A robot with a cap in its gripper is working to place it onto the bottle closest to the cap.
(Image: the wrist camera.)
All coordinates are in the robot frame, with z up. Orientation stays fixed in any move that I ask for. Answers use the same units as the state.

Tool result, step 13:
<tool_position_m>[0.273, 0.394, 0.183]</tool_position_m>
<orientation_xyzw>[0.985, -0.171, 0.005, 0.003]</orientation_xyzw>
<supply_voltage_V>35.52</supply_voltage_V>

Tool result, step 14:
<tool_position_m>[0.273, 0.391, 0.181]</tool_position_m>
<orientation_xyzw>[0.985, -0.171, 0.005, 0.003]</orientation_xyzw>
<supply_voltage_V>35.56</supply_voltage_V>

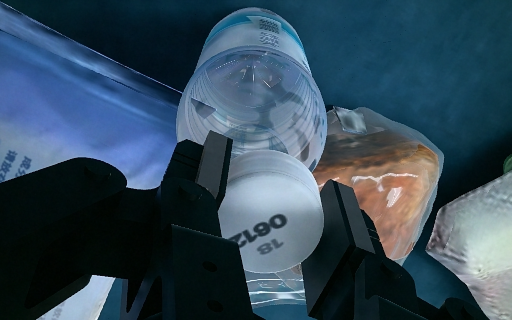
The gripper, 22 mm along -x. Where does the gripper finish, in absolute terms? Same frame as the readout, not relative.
[0.251, 0.391, 0.181]

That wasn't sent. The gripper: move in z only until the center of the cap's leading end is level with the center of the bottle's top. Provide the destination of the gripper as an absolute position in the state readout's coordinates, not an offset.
[0.273, 0.391, 0.164]
